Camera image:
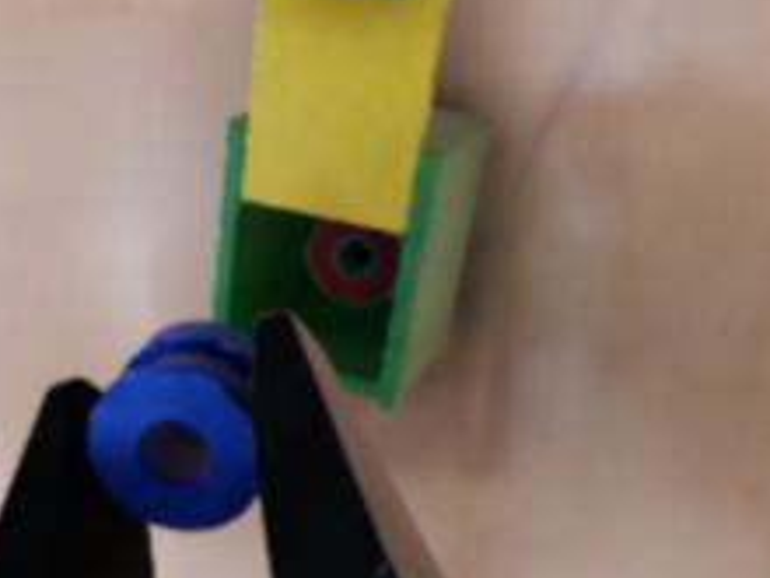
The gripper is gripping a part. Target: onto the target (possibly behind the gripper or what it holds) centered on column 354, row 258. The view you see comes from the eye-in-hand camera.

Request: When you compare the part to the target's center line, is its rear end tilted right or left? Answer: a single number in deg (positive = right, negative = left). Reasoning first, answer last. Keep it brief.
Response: Leading end at [208, 398]
10 mm back along its center line: [184, 437]
If it were straight, that would be at [168, 432]
The difference has a component of 15.6 px right
At about 8.2 px/mm, that's 15.6 / 8.2 = 1.9 mm
Its rear end leans asin(1.9 / 10) = 11° that way, so its leading end points left
Answer: 11
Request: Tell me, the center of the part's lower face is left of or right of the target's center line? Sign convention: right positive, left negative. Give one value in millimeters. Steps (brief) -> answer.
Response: Leading end at [208, 398], target at [354, 258]
Gap along the axis ≈ 70.4 mm
Pushed straight on, it lands at [387, 241]
Its miss has a component of 31.4 px right
Scale that way ≈ 5.53 px/mm
Offset = 31.4 / 5.53 = 5.7 mm
Answer: 5.7
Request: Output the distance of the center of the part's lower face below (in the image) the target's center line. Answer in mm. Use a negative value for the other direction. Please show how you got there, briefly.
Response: Leading end at [208, 398], target at [354, 258]
Gap along the axis ≈ 70.4 mm
Pushed straight on, it lands at [387, 241]
Its miss has a component of 20.7 px up in the image
Scale that way ≈ 5.53 px/mm
Offset = 20.7 / 5.53 = 3.7 mm
Answer: -3.7
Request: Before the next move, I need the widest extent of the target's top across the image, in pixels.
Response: 108 px
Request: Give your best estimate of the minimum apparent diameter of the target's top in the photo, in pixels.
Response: 99 px
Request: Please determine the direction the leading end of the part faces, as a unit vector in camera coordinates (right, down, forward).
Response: [0.27, -0.45, 0.85]
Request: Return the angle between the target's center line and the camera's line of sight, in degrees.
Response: 25°
